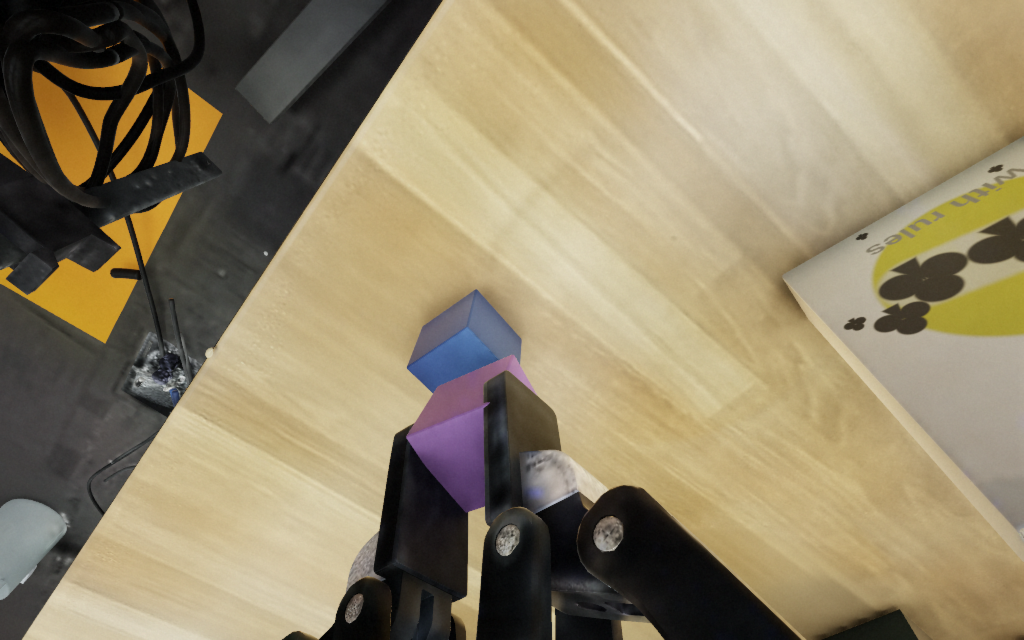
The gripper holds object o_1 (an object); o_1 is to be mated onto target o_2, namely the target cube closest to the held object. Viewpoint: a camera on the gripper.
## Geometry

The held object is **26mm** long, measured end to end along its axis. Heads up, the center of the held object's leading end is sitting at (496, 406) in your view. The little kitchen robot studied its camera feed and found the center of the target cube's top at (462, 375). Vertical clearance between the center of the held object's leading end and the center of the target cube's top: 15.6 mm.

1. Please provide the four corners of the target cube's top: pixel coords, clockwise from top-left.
(404, 368), (467, 326), (520, 383), (458, 419)

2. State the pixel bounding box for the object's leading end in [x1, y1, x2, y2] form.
[436, 352, 556, 455]

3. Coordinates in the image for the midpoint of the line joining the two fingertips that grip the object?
(475, 421)

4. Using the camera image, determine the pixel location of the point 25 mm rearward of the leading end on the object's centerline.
(475, 461)

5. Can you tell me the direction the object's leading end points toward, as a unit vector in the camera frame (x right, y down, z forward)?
[0.17, -0.37, 0.91]

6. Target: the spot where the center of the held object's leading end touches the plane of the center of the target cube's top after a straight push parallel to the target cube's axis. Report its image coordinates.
(500, 374)

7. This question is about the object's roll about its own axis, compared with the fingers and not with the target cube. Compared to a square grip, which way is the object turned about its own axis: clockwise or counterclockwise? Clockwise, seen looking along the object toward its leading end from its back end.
clockwise

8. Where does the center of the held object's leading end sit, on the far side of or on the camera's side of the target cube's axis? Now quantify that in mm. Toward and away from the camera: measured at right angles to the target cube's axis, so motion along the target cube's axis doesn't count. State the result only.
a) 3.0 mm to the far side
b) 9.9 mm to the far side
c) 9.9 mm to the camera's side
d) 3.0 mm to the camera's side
d

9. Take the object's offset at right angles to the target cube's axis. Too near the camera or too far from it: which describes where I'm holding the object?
Too near the camera.

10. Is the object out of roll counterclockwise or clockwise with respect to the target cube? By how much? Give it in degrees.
clockwise, 8 deg

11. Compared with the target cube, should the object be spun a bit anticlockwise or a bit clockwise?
anticlockwise

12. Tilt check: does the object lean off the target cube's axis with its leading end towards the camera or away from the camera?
away

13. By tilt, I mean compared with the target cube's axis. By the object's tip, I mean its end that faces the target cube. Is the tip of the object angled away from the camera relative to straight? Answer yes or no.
yes
